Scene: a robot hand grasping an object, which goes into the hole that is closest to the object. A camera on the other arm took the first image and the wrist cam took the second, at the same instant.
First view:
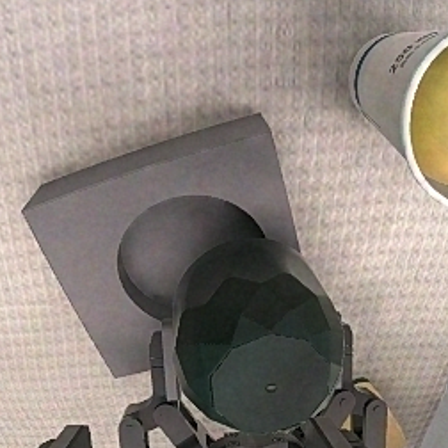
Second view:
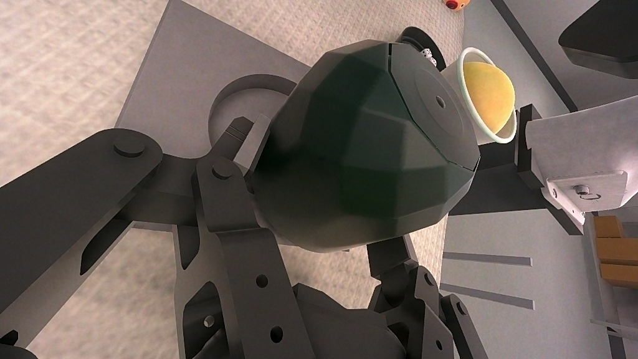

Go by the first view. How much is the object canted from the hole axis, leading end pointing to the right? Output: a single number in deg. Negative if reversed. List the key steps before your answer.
Leading end at (249, 310)
50 mm back along its center line: (264, 364)
If it were straight, that would be at (261, 382)
The difference has a component of 3.1 px to the right
At about 2.44 px/mm, that's 3.1 / 2.44 = 1.3 mm
Its tail end leans asin(1.3 / 50) = 1° that way, so its leading end points to the left
Answer: -1

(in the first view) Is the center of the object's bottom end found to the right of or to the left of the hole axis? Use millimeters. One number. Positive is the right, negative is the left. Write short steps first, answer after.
Leading end at (249, 310), hole at (194, 266)
Gap along the axis ≈ 13.8 mm
Pushed straight in, it lands at (246, 294)
Its miss has a component of 49.6 px to the right
Scale that way ≈ 1.96 px/mm
Offset = 49.6 / 1.96 = 25.3 mm
Answer: 25.3

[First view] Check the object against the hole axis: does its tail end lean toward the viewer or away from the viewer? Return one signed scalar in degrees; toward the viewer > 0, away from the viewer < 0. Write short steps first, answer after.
Leading end at (249, 310)
50 mm back along its center line: (264, 364)
If it were straight, that would be at (261, 382)
The difference has a component of 15.8 px toward the viewer
At about 1.72 px/mm, that's 15.8 / 1.72 = 9.2 mm
Its tail end leans asin(9.2 / 50) = 11° that way, so its leading end points away from the viewer
Answer: 11

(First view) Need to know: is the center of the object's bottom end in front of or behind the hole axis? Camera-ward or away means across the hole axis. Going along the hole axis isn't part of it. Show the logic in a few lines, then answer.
The first view: leading end at (249, 310), hole at (194, 266)
The second view: leading end at (320, 178), hole at (282, 135)
Let g be the gap along the axis, d the offset away from the first view's camera, and s the offset to the right in the first view
s ≈ 25.2 mm
In the first view it looks 22.0 mm out along the axis: 0.52 g + 0.85 d - 0.09 s = 22.0
In the second view it looks -3.2 mm out along the axis: 0.52 g - 0.82 d + 0.24 s = -3.2
Solving: g = 13.9 mm, d = 20.1 mm
Answer: behind
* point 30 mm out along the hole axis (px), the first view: (194, 301)
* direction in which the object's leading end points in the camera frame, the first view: [-0.06, -0.40, 0.92]
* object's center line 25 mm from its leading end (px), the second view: (351, 158)
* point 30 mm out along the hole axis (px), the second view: (304, 110)
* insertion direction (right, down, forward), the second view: [-0.49, 0.21, 0.85]
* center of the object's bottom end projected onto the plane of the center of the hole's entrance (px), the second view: (309, 183)
